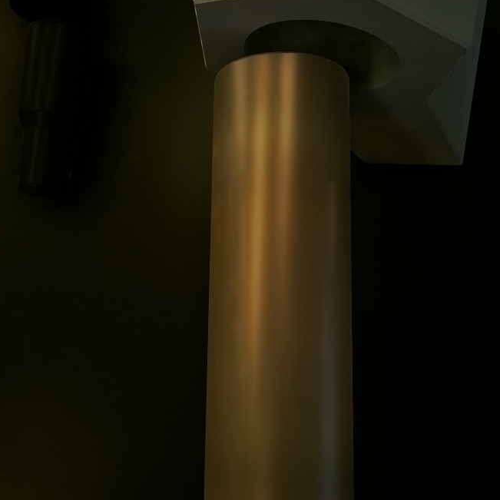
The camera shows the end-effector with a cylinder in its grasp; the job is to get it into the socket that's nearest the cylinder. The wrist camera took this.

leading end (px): (281, 83)
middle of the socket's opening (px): (320, 60)
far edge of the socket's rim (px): (313, 90)
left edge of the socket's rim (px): (243, 47)
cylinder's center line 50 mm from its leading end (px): (279, 395)
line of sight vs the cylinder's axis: 65°
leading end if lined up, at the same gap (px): (317, 80)
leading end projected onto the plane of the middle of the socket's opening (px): (284, 64)

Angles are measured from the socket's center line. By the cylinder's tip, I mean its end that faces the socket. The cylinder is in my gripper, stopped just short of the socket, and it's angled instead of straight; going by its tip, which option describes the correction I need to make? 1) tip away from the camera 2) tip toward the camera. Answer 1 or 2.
2

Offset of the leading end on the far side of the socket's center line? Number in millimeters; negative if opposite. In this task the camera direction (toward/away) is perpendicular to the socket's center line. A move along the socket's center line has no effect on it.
3.4

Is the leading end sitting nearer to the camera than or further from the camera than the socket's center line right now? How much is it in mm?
further, 3.4 mm

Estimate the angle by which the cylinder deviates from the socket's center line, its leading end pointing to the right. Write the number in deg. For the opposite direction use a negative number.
-10

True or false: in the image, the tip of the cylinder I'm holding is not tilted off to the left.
False
